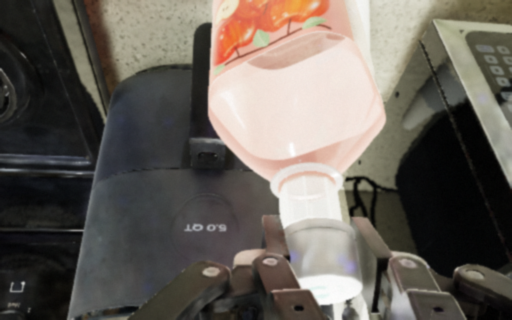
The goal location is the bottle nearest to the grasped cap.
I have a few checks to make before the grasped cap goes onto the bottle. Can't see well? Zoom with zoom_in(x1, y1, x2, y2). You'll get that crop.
zoom_in(230, 160, 390, 320)
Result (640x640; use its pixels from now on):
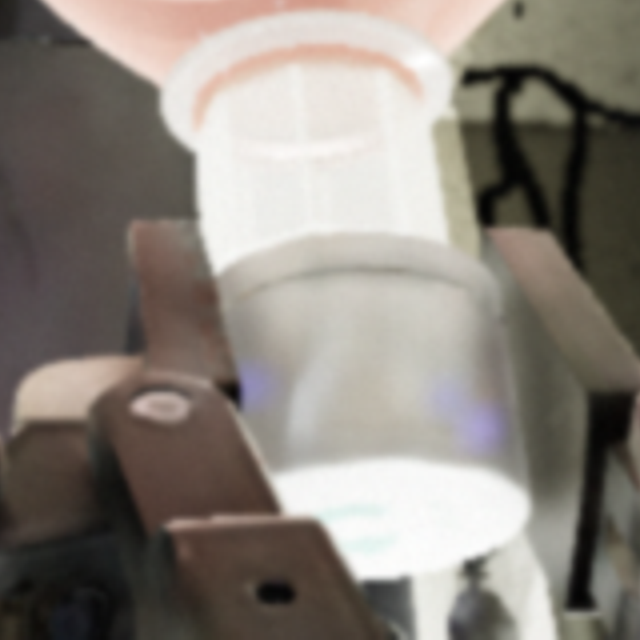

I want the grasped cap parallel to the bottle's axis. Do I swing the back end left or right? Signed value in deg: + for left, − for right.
0

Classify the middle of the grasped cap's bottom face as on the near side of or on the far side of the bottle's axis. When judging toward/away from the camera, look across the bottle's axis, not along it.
Near side

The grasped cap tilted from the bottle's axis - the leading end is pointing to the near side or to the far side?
Far side

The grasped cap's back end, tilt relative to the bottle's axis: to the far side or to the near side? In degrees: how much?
Near side, 4 degrees

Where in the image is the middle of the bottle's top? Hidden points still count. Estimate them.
[326, 280]

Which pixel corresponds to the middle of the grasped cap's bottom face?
[345, 307]

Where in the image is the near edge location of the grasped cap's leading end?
[336, 227]

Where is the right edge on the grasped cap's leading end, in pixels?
[501, 292]

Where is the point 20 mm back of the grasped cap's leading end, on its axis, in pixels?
[367, 494]

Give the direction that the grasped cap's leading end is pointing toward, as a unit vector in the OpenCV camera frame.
[-0.01, -0.77, 0.64]

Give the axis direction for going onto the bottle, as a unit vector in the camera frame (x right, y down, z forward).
[-0.03, -0.81, 0.58]

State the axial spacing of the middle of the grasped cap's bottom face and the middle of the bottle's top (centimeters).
0.43 cm

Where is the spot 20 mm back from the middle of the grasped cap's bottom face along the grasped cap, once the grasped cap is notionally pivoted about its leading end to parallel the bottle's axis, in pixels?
[370, 500]
